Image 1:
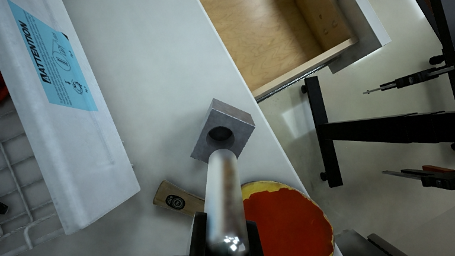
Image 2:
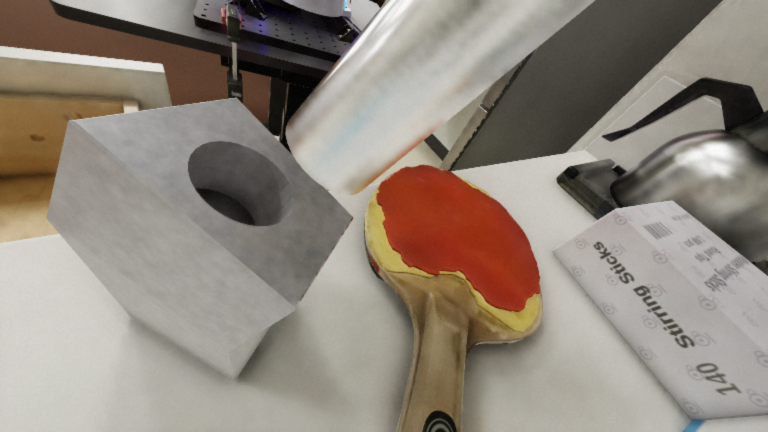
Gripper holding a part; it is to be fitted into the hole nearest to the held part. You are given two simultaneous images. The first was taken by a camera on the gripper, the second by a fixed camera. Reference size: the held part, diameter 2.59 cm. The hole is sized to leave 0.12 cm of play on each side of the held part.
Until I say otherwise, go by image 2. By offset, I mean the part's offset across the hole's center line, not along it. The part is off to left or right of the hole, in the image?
Right

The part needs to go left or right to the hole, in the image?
Left

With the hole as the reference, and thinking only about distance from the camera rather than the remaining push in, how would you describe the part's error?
Further from the camera than the target

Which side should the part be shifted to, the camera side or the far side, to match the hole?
The camera side, 5.1 mm.

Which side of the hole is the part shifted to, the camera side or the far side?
The far side, 5.1 mm.
